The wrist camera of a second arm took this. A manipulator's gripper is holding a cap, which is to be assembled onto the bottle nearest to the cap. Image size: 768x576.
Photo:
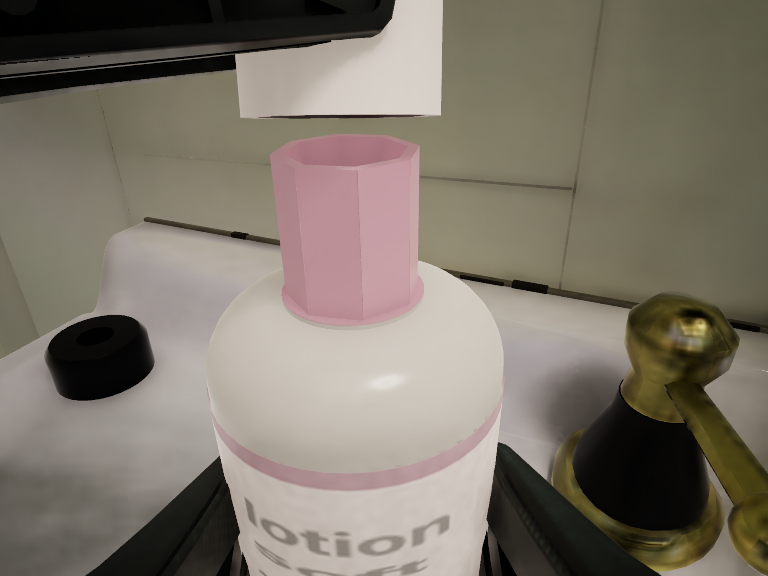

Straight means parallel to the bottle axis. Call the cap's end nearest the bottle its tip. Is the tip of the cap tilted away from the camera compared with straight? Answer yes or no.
no
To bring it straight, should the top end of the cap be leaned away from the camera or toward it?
Lean it 11 degrees toward the camera.
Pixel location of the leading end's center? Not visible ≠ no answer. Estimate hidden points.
(341, 116)
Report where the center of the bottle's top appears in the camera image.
(345, 149)
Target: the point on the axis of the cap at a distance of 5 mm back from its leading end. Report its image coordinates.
(340, 72)
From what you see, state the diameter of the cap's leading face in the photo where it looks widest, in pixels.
200 px
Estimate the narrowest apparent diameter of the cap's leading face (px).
4 px
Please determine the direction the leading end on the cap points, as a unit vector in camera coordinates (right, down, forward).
[0.01, 0.96, 0.29]
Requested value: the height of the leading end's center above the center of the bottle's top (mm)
4 mm
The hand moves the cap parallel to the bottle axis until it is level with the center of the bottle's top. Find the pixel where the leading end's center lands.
(343, 149)
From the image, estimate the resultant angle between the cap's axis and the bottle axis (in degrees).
11°
